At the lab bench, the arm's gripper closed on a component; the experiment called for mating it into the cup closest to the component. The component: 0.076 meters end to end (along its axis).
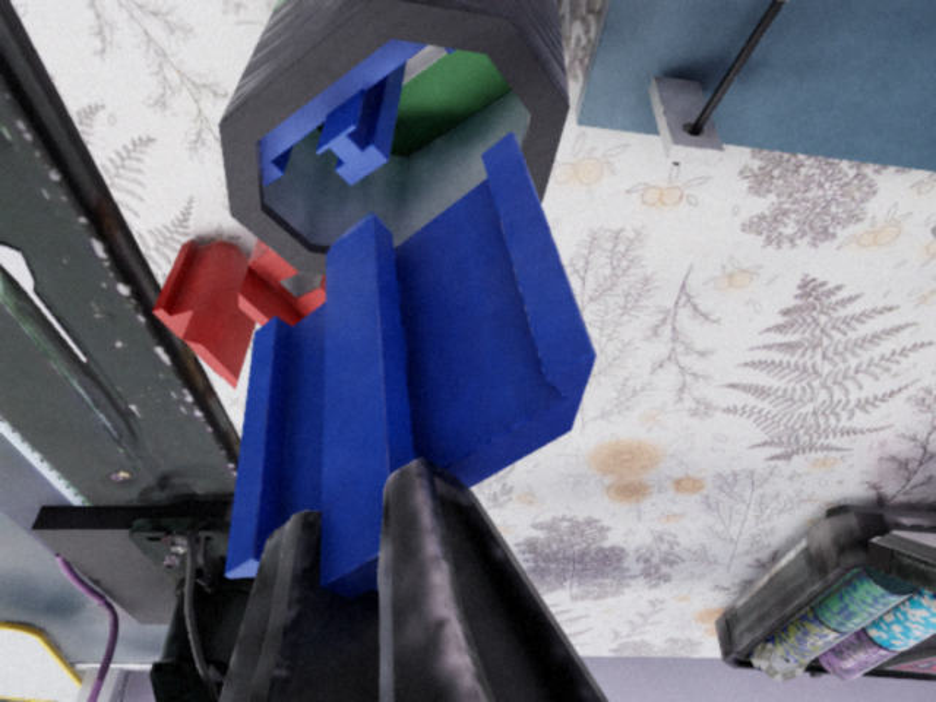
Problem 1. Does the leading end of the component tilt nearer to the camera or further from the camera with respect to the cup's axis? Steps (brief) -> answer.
If it were straight, the component would be seen about 42° from end-on
It's seen about 36° from end-on
Its back end leans 42 - 36 = 6° nearer to the camera, so its leading end points further from the camera
Final answer: further
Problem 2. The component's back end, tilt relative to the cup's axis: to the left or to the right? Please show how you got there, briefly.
Leading end at (381, 249)
50 mm back along its center line: (395, 435)
If it were straight, that would be at (347, 451)
The difference has a component of 43.1 px to the right
At about 6.2 px/mm, that's 43.1 / 6.2 = 7.0 mm
Its back end leans asin(7.0 / 50) = 8° that way, so its leading end points to the left
Final answer: right
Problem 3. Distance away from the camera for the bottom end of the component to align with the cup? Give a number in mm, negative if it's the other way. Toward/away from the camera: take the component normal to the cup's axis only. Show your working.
Leading end at (381, 249), cup at (386, 165)
Gap along the axis ≈ 46.1 mm
Pushed straight in, it lands at (401, 128)
Its miss has a component of 39.5 px nearer to the camera
Scale that way ≈ 3.31 px/mm
Offset = 39.5 / 3.31 = 11.9 mm
Final answer: 11.9
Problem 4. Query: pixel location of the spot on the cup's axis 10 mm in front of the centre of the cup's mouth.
(382, 188)
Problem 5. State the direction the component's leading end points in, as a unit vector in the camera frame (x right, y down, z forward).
[-0.13, -0.70, 0.70]
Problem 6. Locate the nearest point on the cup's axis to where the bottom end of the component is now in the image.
(364, 287)
